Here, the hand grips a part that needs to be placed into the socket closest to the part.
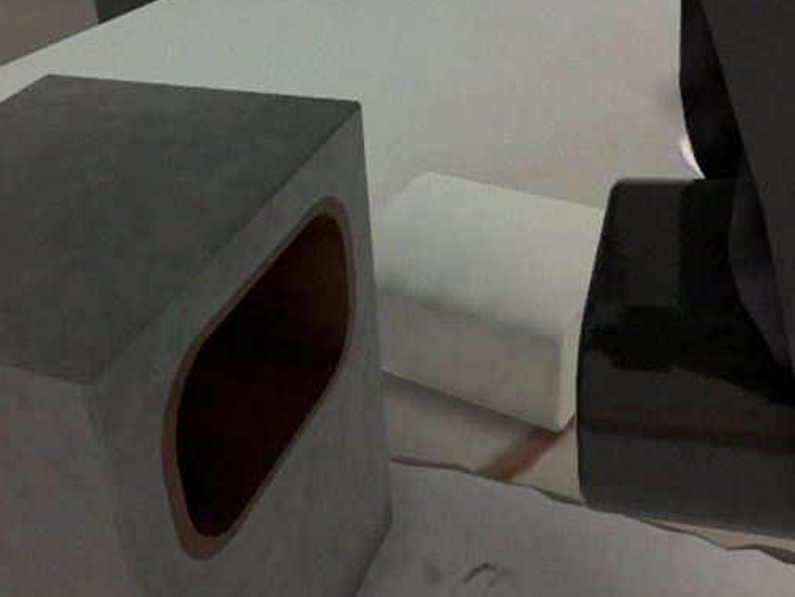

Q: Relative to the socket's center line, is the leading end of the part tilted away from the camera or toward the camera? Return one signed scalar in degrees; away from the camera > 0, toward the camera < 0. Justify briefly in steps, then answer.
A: If it were straight, the part would be seen about 82° from end-on
It's seen about 84° from end-on
Its tail end leans 84 - 82 = 2° away from the camera, so its leading end points toward the camera
Final answer: -2
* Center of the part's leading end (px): (598, 329)
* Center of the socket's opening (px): (275, 364)
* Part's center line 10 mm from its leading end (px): (714, 338)
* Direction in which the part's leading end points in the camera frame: [-0.91, -0.03, 0.41]
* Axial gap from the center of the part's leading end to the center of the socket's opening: 32.4 mm
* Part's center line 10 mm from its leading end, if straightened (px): (713, 349)
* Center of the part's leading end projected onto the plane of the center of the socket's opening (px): (292, 274)
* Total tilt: 6°
